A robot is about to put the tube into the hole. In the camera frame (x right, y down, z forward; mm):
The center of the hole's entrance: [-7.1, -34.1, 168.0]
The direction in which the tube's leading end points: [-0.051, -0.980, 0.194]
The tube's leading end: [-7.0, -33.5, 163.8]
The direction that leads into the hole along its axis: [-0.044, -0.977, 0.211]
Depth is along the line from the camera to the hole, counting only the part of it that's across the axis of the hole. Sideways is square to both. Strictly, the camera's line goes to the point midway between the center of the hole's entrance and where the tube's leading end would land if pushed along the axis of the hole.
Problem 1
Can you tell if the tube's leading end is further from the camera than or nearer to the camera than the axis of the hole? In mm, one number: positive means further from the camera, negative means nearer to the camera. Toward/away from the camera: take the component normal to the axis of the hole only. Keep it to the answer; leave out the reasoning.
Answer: -4.0

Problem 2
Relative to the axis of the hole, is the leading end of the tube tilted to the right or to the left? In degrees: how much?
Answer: 0 degrees

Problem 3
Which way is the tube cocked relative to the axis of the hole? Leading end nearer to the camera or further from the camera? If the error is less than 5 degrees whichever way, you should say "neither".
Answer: neither
